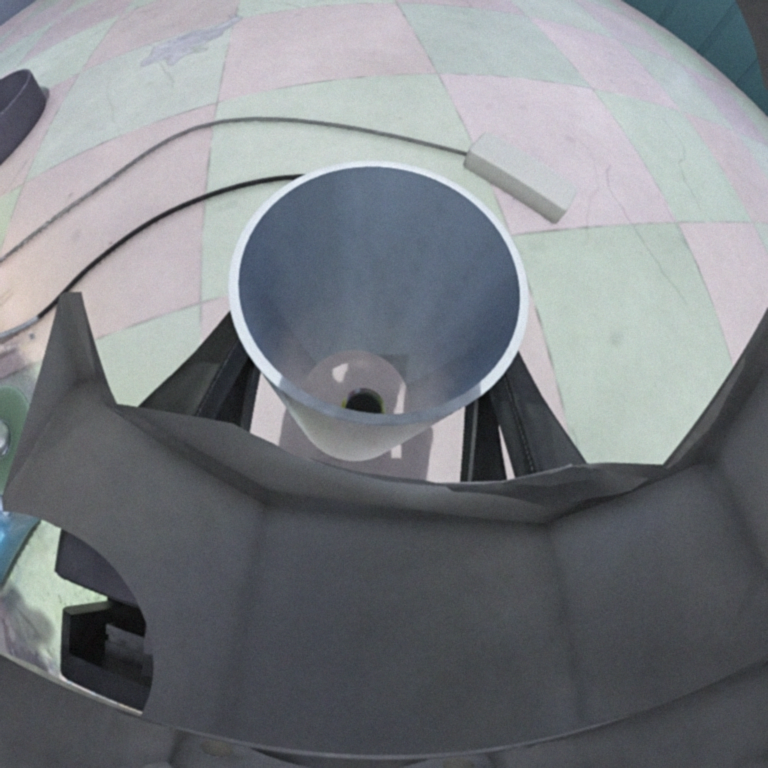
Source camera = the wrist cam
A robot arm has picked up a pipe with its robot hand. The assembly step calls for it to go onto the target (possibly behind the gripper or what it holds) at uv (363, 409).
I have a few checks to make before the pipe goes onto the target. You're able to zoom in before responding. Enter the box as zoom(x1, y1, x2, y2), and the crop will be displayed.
zoom(270, 320, 460, 510)
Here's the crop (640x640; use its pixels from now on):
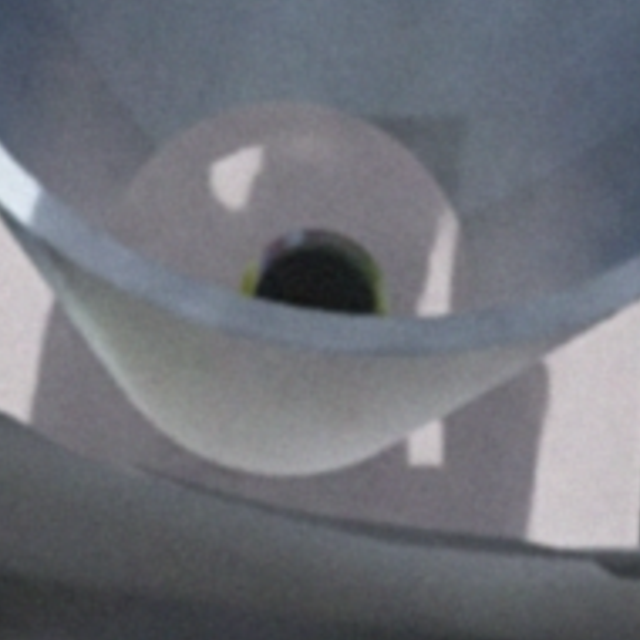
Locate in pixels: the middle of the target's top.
(314, 300)
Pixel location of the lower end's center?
(286, 277)
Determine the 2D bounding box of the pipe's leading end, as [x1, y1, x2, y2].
[90, 91, 479, 473]
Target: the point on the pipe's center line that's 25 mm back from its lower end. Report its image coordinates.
(293, 241)
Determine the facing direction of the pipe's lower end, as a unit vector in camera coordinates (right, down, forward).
[-0.11, 0.24, 0.96]
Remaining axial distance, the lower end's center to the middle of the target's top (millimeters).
Unclear from nearly end-on: probably 0 to 11 mm. A look from the side would help.
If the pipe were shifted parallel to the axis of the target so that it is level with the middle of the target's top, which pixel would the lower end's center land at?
(285, 279)
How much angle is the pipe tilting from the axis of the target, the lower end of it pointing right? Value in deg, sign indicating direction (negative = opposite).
-1
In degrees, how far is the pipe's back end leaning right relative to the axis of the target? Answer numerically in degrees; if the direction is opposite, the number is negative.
1
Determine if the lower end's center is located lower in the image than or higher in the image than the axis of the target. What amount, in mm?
higher, 3.1 mm
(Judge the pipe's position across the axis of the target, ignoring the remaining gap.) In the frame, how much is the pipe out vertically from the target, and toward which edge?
3.1 mm, toward the top edge
